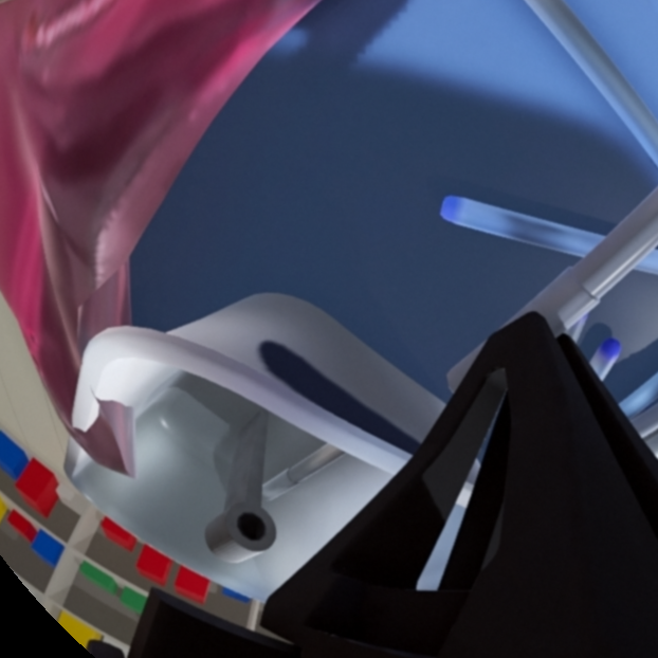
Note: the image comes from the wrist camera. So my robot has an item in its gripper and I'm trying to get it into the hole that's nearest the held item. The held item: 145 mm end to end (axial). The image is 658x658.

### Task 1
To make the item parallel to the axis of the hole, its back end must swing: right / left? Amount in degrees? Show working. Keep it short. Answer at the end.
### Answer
Leading end at (458, 388)
50 mm back along its center line: (611, 259)
If it were straight, that would be at (612, 261)
The difference has a component of 1.1 px left
At about 4.14 px/mm, that's 1.1 / 4.14 = 0.3 mm
Its back end leans asin(0.3 / 50) = 0° that way
=> 0°

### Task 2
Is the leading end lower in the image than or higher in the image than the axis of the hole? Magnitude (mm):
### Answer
higher, 4.5 mm
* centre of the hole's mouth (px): (251, 526)
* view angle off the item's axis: 57°
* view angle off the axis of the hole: 26°
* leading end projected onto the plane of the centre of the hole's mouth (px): (260, 521)
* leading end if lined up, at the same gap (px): (449, 395)
